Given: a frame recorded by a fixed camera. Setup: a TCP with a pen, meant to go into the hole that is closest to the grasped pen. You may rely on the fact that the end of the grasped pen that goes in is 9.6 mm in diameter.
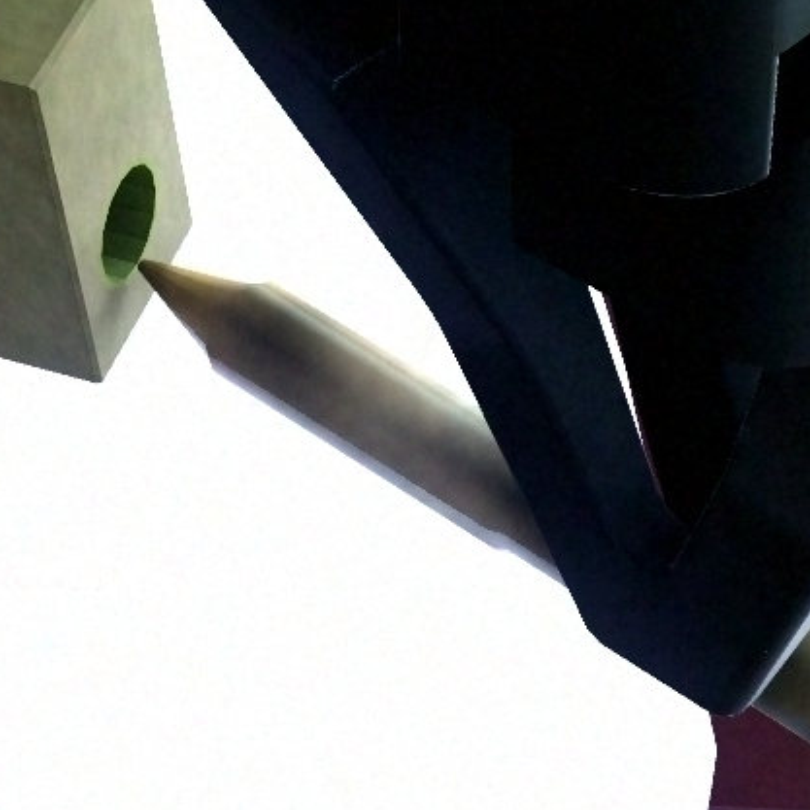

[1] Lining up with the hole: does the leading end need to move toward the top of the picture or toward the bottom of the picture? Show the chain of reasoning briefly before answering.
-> Leading end at (142, 264), hole at (129, 223)
Gap along the axis ≈ 1.2 mm
Pushed straight in, it lands at (130, 261)
Its miss has a component of 37.0 px toward the bottom of the picture
Scale that way ≈ 11.17 px/mm
Offset = 37.0 / 11.17 = 3.3 mm
Final answer: up
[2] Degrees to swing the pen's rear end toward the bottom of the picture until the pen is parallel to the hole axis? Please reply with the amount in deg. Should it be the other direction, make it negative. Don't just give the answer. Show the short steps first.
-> Leading end at (142, 264)
30 mm back along its center line: (389, 416)
If it were straight, that would be at (453, 343)
The difference has a component of 85.1 px toward the bottom of the picture
At about 11.68 px/mm, that's 85.1 / 11.68 = 7.3 mm
Its rear end leans asin(7.3 / 30) = 14° that way, so its leading end points toward the top of the picture
Final answer: -14
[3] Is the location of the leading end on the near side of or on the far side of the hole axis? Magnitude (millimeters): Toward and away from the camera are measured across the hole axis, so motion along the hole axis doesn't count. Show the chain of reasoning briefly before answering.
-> Leading end at (142, 264), hole at (129, 223)
Gap along the axis ≈ 1.2 mm
Pushed straight in, it lands at (130, 261)
Its miss has a component of 11.1 px to the far side
Scale that way ≈ 4.19 px/mm
Offset = 11.1 / 4.19 = 2.6 mm
Final answer: far side, 2.6 mm
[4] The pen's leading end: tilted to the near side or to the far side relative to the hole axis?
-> far side
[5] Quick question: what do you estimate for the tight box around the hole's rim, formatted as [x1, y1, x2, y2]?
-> [101, 164, 155, 282]
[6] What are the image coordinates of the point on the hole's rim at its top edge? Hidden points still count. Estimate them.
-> (144, 163)
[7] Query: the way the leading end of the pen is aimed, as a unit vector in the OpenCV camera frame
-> [-0.74, -0.41, 0.53]
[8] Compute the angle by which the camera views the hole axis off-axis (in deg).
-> 68°
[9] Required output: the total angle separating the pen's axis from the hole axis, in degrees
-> 20°
